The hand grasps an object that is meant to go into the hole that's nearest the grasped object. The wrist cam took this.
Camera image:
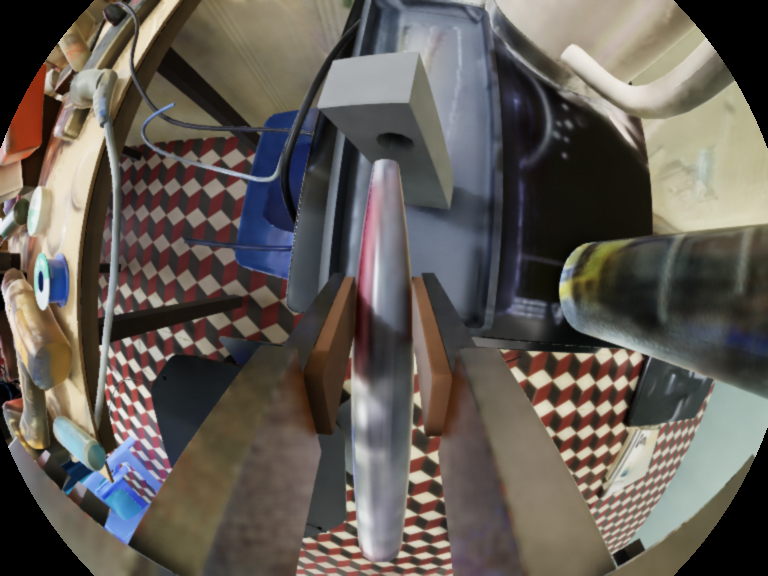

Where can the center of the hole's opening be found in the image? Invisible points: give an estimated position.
(395, 142)

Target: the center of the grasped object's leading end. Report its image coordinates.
(385, 164)

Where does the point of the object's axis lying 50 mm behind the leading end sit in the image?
(383, 328)

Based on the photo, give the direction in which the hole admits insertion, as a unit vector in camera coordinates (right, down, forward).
[0.18, -0.98, -0.06]

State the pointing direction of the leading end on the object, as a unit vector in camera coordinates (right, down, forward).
[0.01, -1.00, -0.02]

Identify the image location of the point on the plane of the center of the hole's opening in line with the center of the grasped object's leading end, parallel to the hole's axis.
(389, 145)

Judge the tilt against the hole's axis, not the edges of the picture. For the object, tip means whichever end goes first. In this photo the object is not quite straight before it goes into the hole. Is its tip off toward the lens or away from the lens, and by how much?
Away from the lens, 3°

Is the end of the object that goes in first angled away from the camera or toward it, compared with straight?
away

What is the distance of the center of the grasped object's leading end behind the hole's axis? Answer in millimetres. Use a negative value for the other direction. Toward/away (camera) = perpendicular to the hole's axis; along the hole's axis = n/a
2.9

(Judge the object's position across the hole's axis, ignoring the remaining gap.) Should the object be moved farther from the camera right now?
No

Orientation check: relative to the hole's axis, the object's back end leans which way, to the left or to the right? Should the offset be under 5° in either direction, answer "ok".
right

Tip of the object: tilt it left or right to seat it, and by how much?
Right by 9°

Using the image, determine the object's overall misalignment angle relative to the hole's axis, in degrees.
10°
